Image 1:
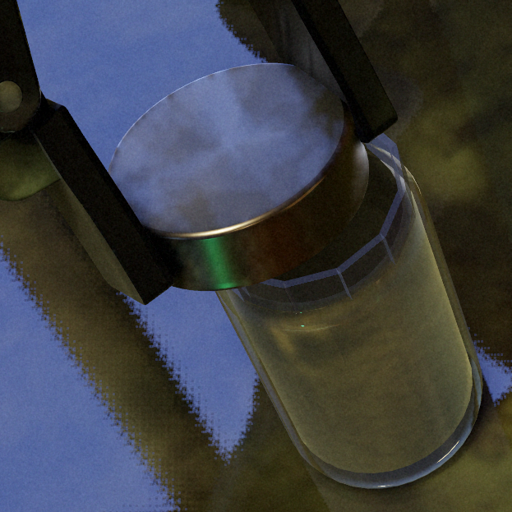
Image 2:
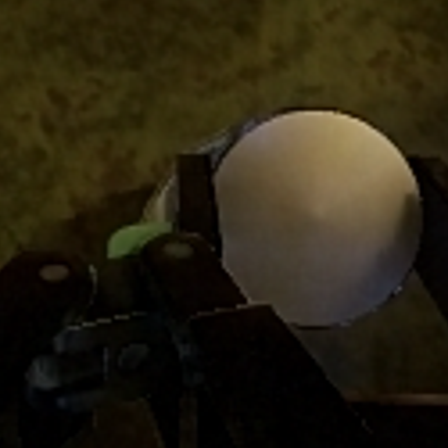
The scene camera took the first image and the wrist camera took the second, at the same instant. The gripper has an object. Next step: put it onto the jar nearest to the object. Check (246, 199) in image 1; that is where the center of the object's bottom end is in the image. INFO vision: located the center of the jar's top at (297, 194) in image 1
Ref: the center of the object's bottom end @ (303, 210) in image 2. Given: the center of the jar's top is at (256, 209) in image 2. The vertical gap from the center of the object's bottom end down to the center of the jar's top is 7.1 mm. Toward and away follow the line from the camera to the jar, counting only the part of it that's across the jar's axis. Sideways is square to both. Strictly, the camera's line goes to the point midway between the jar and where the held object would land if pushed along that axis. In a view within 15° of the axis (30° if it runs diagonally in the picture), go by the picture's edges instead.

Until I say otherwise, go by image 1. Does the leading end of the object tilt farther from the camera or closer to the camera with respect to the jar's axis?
Closer

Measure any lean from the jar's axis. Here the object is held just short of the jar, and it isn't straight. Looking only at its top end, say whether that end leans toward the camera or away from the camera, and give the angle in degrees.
Away from the camera, 13°

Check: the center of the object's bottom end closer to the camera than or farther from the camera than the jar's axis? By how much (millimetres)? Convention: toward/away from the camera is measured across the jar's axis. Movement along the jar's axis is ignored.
Closer, 2 mm

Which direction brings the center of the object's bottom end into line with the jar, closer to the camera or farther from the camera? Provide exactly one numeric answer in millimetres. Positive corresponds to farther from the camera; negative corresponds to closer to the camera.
2

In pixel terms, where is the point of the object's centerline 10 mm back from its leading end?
(229, 157)

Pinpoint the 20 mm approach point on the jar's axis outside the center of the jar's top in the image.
(269, 129)

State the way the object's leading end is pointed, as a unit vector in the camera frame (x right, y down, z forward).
[0.34, 0.68, 0.65]

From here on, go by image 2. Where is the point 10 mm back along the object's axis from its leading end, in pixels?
(312, 215)

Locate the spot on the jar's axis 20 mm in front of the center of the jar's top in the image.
(277, 197)

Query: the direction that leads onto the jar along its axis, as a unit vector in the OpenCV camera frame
[-0.11, 0.29, 0.95]

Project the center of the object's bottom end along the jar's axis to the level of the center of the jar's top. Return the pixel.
(295, 214)

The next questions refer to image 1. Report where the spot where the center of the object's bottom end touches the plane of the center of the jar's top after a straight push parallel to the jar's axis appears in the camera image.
(256, 220)

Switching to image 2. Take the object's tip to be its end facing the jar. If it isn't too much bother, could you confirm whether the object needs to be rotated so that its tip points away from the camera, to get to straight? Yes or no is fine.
No

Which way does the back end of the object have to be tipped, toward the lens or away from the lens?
Away from the lens
